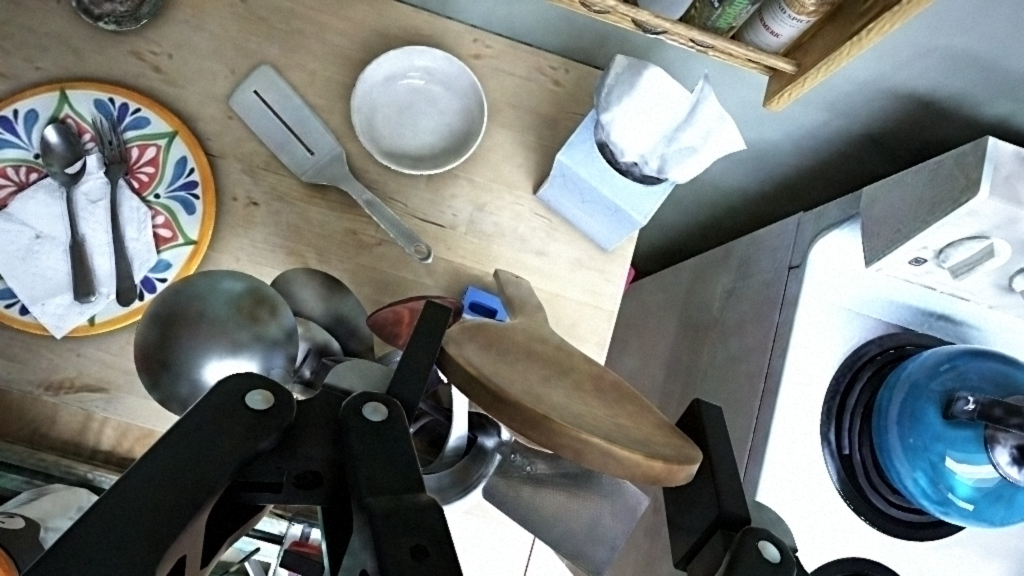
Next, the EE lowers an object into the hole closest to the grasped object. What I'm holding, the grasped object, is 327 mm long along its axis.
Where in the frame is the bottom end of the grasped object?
(511, 278)
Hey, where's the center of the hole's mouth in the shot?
(482, 309)
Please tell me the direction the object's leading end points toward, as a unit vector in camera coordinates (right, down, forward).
[-0.05, -0.11, 0.99]
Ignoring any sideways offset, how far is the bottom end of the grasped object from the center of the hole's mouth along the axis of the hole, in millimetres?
Hard to tell when looking along the axis: about 209 to 277 mm. A look from the side would settle it.
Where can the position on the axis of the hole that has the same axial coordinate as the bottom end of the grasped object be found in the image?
(512, 278)
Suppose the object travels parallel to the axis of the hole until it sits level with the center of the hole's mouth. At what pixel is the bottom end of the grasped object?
(482, 309)
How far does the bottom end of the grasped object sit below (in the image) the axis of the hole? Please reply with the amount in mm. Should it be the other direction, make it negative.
0
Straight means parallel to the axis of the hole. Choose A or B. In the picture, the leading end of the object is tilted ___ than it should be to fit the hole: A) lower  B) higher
B
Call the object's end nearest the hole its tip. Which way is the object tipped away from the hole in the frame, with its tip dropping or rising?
rising
